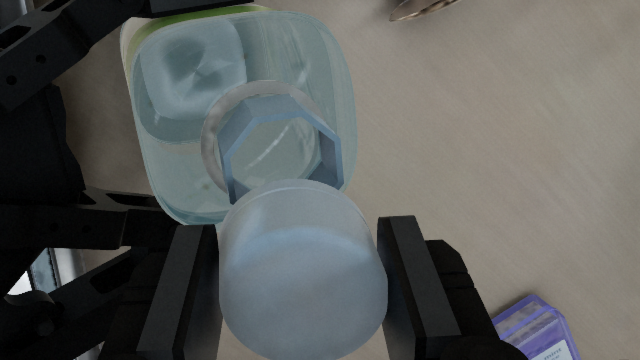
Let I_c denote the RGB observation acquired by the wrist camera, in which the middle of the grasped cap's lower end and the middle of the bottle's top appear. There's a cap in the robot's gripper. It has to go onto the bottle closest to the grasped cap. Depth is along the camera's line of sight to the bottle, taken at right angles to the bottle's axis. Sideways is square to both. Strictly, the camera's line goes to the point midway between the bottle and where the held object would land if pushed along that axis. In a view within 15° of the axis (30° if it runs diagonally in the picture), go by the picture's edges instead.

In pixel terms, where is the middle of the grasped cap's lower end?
[295, 245]
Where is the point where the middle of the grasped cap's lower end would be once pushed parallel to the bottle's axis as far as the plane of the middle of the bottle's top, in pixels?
[287, 228]
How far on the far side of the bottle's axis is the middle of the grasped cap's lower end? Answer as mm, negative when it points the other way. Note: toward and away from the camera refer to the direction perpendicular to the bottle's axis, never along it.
12.6
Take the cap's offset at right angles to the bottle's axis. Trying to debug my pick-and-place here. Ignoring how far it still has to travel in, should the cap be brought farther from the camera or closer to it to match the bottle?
Closer
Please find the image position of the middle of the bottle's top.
[285, 171]
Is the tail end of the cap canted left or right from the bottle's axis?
left
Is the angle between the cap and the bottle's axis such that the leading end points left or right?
right
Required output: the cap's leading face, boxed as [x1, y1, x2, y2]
[218, 177, 370, 306]
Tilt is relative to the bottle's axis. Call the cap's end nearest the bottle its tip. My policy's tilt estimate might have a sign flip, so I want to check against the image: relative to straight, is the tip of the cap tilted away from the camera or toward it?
The tip is tilted toward the camera.
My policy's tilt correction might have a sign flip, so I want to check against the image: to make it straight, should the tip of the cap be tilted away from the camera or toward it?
The tip should be tilted away from the camera.
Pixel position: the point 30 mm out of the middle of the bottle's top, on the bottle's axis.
[316, 227]
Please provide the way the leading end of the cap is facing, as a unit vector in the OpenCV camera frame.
[-0.05, -0.45, 0.89]
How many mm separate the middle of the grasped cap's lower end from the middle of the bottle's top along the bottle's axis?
8.9 mm
